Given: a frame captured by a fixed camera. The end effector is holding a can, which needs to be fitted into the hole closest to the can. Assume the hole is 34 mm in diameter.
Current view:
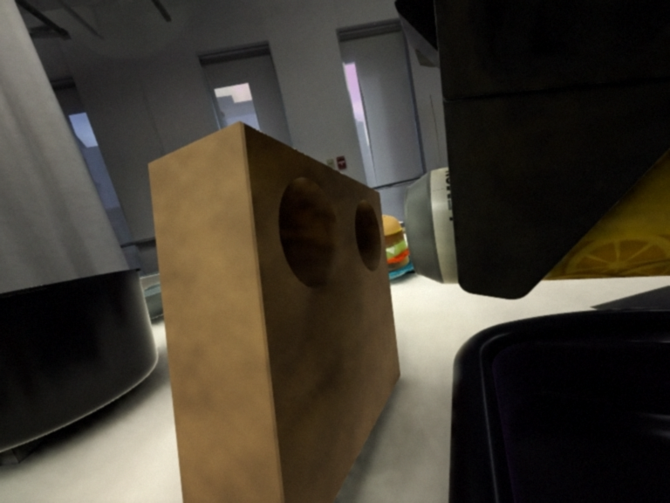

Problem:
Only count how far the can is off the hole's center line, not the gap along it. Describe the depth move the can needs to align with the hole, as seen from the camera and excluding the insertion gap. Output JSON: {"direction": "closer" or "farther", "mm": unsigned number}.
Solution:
{"direction": "closer", "mm": 1.3}
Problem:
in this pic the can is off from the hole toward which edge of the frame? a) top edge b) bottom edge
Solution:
b
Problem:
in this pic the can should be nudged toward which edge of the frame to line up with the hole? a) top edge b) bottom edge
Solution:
a
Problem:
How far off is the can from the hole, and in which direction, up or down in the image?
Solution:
3.6 mm down
